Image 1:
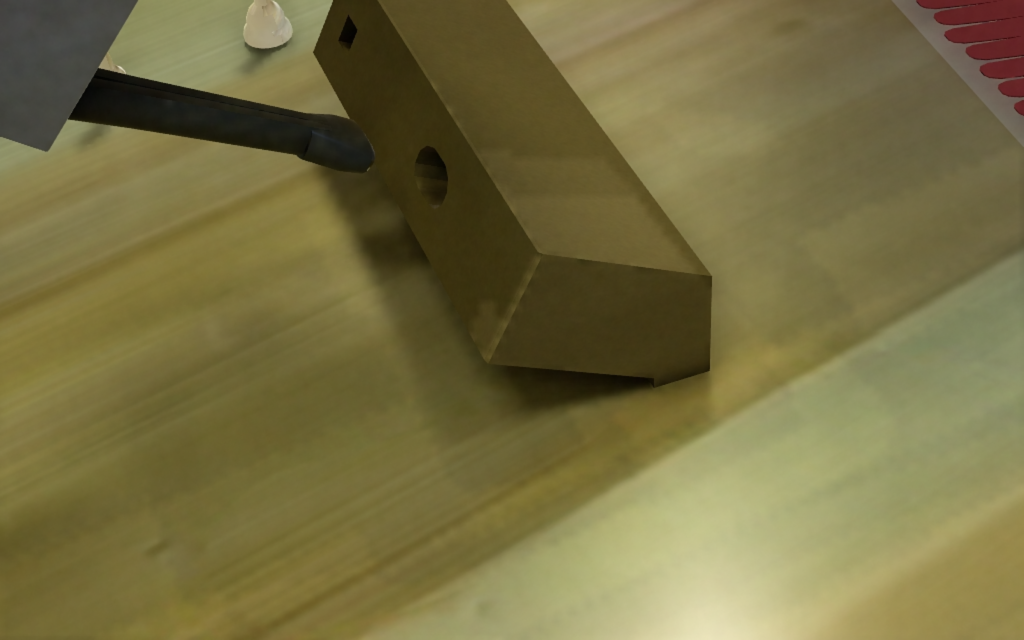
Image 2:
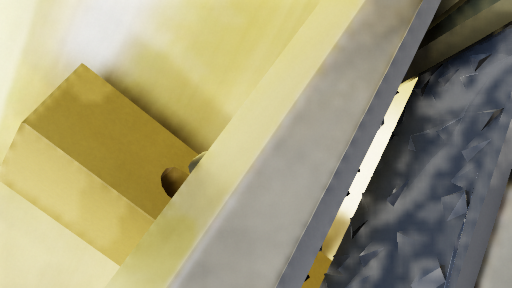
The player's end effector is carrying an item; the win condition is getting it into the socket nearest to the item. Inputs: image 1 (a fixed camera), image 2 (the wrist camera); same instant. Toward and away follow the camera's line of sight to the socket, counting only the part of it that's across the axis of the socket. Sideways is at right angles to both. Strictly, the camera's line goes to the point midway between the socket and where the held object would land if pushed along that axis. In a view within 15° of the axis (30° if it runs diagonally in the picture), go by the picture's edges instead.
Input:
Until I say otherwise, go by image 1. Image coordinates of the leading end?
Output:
(365, 147)

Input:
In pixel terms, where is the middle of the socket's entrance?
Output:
(431, 176)

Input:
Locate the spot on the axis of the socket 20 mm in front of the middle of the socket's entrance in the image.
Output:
(336, 161)

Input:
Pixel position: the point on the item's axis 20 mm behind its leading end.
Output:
(265, 129)

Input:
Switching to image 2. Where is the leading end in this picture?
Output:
(209, 181)

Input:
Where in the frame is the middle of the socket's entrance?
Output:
(184, 189)

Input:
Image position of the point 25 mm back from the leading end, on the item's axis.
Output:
(265, 140)

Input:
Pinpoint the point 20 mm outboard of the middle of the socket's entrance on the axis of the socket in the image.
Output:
(221, 161)

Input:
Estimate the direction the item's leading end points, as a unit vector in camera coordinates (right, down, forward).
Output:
[-0.52, 0.39, 0.76]

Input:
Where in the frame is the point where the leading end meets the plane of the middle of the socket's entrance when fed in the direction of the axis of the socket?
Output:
(182, 201)

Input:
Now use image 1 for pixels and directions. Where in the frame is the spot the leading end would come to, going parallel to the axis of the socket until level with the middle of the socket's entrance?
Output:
(435, 159)

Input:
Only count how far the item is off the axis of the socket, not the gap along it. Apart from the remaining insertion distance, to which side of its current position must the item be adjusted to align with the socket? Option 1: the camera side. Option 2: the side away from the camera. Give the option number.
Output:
2

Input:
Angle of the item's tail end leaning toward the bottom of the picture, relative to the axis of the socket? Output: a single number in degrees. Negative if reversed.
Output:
-1

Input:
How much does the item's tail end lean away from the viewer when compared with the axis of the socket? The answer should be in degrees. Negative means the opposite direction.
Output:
-1

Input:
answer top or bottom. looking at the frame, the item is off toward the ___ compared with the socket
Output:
top

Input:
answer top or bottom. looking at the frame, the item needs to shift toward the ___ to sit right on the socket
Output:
bottom
